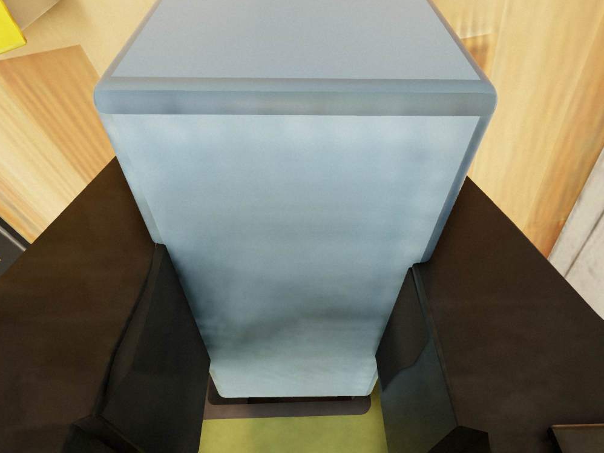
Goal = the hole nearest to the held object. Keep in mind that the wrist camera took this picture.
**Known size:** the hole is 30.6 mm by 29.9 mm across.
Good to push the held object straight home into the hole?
No. Tilt the held object's rear end 6 deg to the left, pivoting on its leading end. Shift the held object 2.6 mm to the left and 3.0 mm away from the viewer. Then push it straight in.

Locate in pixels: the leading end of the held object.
[295, 326]

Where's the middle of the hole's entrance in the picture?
[283, 330]

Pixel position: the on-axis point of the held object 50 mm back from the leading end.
[298, 111]

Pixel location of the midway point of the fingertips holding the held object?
[295, 205]

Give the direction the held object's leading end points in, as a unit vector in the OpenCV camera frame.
[-0.02, 0.68, 0.73]

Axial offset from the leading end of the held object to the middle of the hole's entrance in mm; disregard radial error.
5.9 mm

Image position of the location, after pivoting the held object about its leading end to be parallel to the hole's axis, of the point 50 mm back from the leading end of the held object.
[248, 114]

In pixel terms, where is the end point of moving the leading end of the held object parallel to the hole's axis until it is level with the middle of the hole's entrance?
[298, 339]
